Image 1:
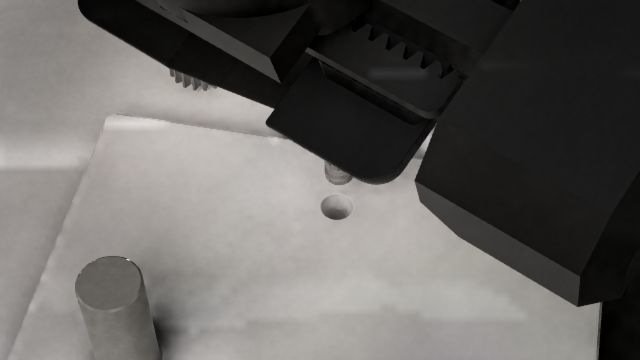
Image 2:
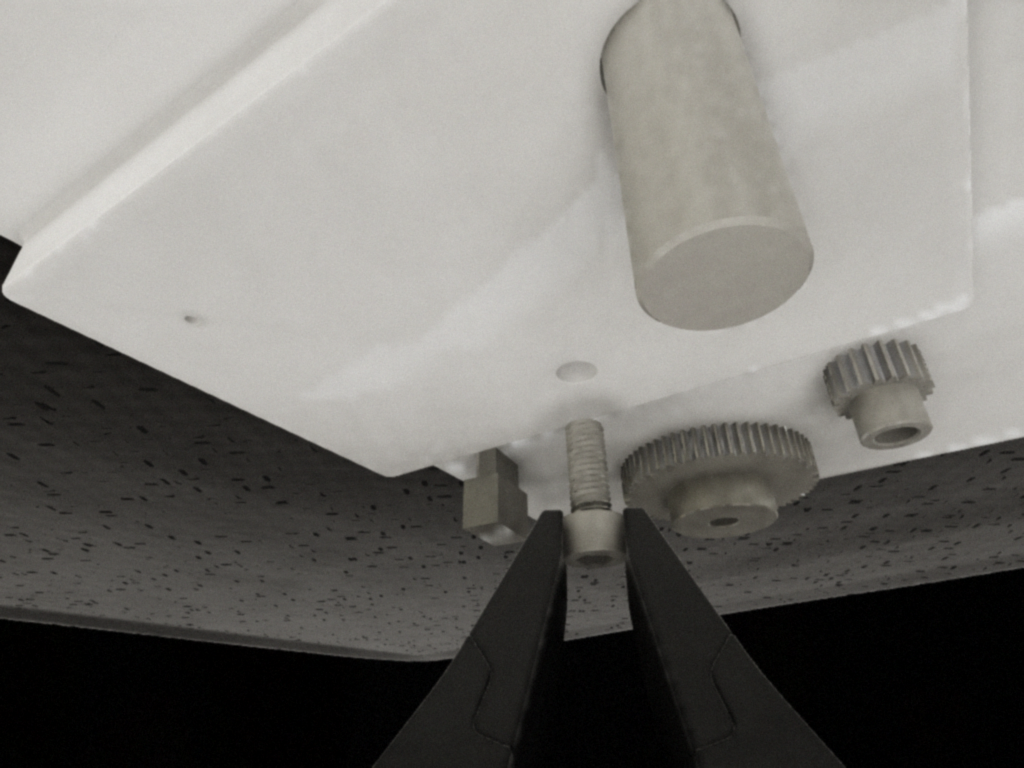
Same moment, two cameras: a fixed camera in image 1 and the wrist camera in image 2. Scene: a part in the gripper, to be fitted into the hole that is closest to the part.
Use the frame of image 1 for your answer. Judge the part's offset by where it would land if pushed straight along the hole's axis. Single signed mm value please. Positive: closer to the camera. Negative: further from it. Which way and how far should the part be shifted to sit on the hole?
2
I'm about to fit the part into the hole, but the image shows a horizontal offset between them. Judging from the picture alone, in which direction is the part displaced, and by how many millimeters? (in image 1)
Right, 1 mm.
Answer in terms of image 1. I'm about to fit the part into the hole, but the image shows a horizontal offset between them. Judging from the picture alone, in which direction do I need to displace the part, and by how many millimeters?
Left, 1 mm.
